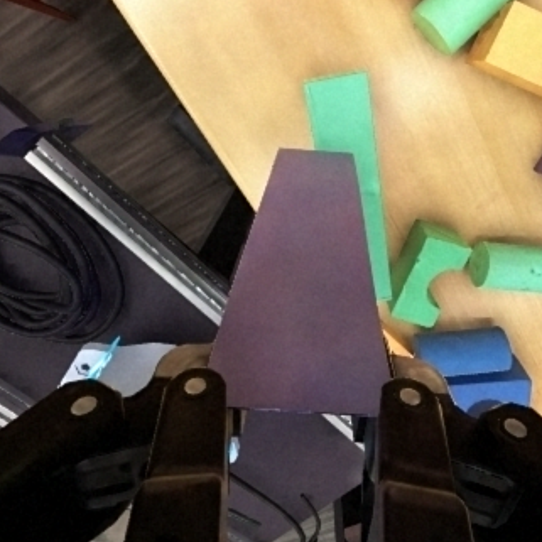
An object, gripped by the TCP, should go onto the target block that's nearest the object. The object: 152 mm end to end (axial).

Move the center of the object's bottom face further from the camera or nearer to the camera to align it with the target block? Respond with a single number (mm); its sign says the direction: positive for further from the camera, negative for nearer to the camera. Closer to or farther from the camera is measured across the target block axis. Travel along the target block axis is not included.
10.1
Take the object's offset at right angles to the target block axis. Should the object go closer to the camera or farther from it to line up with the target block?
Farther
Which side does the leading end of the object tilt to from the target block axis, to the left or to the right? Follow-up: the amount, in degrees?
1.8° right
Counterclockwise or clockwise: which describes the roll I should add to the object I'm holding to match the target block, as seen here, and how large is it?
Counterclockwise, 14.5°.
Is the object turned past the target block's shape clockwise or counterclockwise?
clockwise
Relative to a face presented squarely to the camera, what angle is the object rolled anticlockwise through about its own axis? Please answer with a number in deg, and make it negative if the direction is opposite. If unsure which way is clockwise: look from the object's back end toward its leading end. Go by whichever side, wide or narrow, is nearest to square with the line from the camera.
-4.6
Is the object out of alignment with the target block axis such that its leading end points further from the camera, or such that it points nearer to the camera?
nearer
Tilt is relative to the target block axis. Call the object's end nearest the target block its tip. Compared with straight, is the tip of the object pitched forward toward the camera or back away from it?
The tip is pitched forward toward the camera.
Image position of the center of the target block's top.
(352, 203)
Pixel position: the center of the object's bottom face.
(310, 216)
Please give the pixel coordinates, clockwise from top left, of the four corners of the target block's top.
(302, 82), (368, 70), (393, 300), (340, 308)
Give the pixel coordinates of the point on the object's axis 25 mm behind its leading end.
(310, 239)
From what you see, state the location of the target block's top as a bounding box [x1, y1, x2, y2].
[302, 70, 393, 308]
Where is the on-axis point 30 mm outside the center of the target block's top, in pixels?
(358, 219)
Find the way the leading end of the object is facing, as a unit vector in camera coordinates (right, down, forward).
[0.00, -0.51, 0.86]
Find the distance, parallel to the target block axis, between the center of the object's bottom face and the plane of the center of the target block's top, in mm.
Unclear from this far: about 31 to 59 mm. A closer look would help.
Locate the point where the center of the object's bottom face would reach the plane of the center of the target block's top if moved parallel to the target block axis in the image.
(309, 195)
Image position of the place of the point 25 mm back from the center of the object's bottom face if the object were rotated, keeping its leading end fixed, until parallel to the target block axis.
(310, 233)
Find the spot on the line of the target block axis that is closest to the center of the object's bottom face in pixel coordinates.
(360, 225)
